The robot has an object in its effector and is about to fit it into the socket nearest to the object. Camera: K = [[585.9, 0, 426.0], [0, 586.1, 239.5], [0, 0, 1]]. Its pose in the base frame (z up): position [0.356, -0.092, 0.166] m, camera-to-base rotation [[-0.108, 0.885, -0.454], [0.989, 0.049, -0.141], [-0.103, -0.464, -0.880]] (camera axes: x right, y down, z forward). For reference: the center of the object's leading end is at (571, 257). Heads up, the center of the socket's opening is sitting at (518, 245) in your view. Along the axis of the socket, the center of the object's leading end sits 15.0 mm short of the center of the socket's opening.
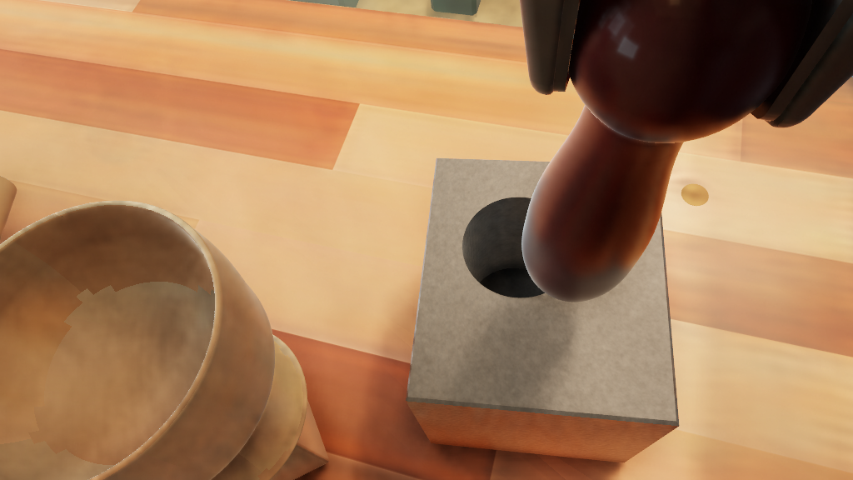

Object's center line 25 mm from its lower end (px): (594, 206)
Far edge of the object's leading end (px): (577, 214)
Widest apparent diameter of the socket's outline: 114 px
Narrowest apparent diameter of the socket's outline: 100 px
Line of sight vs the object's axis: 19°
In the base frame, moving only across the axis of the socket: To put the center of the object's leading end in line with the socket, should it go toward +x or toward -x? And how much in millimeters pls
10 mm -x
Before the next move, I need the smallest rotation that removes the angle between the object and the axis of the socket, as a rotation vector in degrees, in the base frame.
[1, -9, 0]
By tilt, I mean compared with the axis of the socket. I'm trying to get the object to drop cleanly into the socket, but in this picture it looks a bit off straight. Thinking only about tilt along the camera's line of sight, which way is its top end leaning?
Toward the camera
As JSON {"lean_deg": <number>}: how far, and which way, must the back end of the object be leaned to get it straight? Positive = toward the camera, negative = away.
{"lean_deg": -8}
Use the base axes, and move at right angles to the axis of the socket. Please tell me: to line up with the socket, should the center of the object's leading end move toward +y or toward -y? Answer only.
-y
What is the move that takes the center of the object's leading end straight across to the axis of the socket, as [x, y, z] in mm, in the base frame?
[-9.8, -9.3, 0.0]
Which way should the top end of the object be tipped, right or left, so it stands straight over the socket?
It should be tipped left.
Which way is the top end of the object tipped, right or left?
It's tipped right.
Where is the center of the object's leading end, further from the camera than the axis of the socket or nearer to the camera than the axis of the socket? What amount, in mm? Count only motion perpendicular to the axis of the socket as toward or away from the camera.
9 mm nearer
